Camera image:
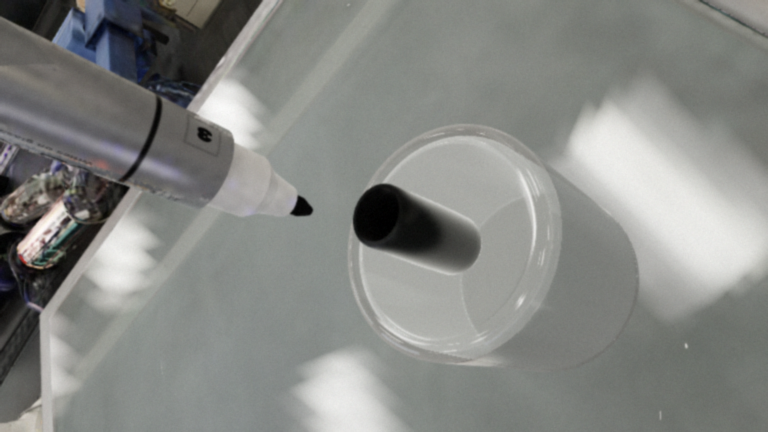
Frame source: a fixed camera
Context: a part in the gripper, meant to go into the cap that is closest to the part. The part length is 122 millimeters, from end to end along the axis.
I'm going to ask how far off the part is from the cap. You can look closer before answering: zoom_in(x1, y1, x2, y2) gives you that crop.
zoom_in(190, 100, 440, 350)
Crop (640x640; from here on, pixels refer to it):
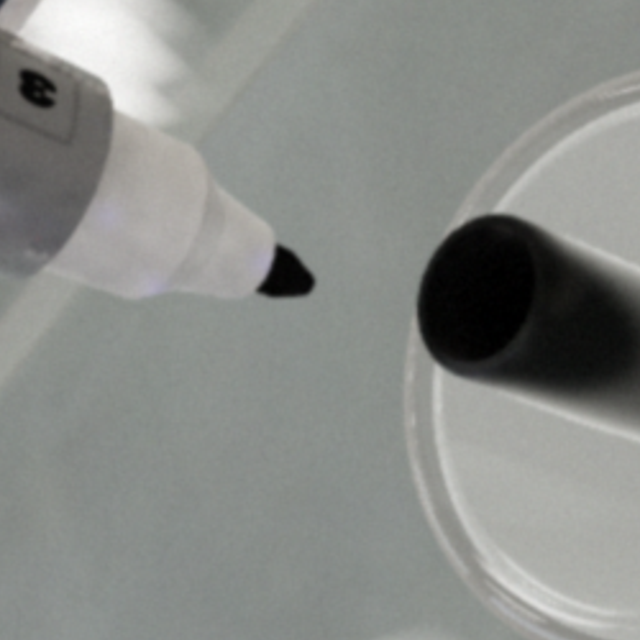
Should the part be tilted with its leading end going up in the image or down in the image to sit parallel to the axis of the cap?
Up
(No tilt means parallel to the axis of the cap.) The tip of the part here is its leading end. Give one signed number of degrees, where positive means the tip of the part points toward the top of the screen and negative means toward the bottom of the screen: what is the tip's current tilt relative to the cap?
-3
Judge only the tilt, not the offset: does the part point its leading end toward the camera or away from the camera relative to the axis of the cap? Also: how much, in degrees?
Toward, 5 degrees
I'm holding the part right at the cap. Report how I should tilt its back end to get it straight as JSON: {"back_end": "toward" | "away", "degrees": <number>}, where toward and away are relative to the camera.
{"back_end": "toward", "degrees": 5}
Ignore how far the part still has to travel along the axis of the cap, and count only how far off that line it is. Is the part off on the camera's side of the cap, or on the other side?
the other side
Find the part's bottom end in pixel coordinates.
(310, 286)
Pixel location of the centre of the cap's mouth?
(478, 292)
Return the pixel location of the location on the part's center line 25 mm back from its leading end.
(39, 171)
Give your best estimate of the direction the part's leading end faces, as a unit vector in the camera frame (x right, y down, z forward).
[0.66, 0.32, 0.68]
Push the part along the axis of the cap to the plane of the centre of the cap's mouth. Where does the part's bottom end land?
(453, 335)
